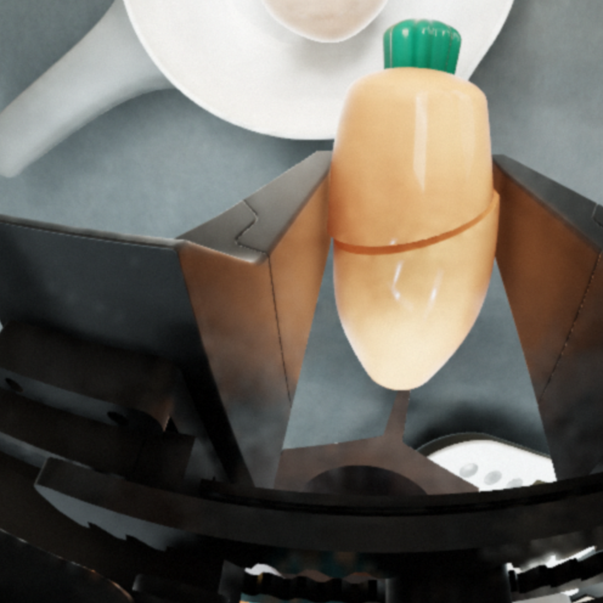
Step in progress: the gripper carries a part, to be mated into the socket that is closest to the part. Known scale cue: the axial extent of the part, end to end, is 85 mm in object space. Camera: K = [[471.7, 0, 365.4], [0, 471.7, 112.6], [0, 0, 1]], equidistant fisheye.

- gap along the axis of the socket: 34.4 mm
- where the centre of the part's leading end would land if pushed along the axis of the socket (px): (382, 469)
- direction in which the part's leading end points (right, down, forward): [-0.07, 1.00, -0.04]
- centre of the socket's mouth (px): (366, 516)
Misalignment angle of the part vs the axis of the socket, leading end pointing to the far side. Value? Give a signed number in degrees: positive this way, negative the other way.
-12
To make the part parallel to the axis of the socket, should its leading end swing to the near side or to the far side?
far side
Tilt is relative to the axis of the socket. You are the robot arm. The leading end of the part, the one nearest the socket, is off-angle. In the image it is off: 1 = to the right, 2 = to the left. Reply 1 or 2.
1
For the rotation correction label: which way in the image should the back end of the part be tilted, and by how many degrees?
Right, 2°
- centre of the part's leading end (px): (397, 386)
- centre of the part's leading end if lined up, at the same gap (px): (379, 436)
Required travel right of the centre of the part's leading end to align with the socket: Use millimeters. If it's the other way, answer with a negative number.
-2.1
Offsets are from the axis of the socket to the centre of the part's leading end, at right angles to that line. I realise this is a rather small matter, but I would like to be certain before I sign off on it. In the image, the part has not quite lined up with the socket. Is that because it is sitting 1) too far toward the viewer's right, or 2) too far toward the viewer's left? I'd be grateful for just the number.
1
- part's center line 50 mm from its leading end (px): (417, 180)
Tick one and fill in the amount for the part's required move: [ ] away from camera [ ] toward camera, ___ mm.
Toward camera, 17.2 mm
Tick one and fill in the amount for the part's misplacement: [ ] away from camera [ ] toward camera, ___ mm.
Away from camera, 17.2 mm
